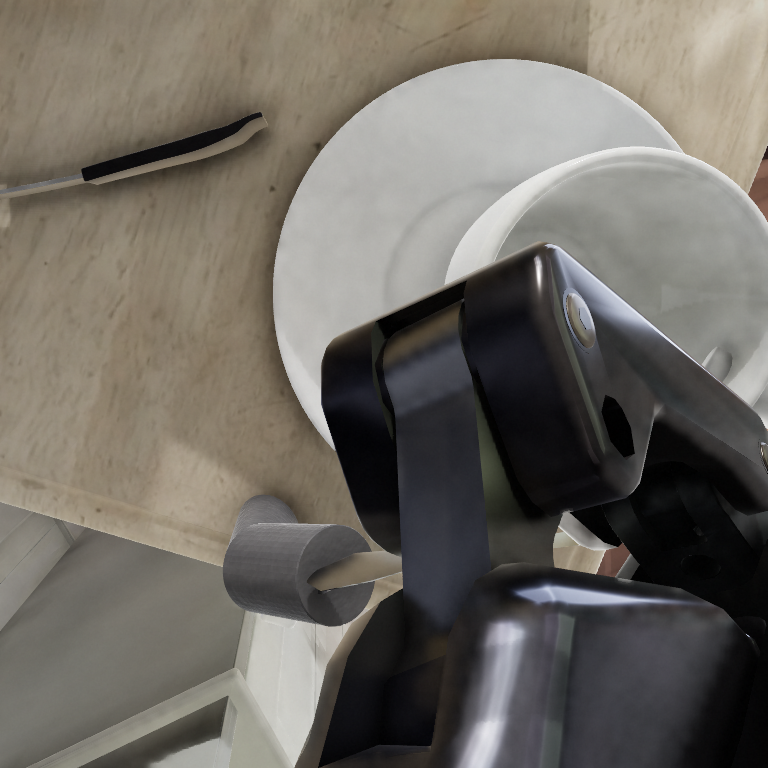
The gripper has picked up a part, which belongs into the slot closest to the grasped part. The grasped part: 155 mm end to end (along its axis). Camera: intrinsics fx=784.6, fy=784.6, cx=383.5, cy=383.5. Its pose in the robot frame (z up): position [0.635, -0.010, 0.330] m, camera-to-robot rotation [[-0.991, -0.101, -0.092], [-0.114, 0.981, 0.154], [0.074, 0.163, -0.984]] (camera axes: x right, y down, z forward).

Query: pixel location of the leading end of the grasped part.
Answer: [314, 575]
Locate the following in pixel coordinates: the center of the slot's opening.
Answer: [338, 575]
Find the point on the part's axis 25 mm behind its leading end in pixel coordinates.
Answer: [357, 569]
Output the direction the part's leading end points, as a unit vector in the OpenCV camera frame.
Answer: [-0.60, 0.26, 0.76]
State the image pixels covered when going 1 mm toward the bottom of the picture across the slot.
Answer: 3.0
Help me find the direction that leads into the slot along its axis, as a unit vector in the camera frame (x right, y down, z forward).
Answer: [-0.65, 0.12, 0.75]
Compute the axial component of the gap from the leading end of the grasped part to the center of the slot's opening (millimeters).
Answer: 3.4
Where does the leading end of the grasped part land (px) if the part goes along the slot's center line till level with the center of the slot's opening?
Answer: [308, 574]
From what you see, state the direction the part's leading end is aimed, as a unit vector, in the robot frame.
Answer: [0.49, 0.44, -0.75]
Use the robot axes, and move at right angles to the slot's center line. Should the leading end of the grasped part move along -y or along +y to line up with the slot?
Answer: +y
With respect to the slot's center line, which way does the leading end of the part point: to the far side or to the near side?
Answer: far side
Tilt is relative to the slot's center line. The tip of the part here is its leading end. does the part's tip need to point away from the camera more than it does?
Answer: no
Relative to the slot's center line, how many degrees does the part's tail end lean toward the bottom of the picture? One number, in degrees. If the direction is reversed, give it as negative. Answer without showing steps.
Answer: -7
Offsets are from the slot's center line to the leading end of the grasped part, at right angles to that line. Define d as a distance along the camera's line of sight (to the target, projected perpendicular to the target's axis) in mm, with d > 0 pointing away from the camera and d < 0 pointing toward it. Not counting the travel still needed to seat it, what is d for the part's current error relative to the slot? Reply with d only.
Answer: -12.2
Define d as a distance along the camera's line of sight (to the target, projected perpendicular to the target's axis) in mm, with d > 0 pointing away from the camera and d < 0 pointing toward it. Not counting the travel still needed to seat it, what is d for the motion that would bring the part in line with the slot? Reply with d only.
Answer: 12.2
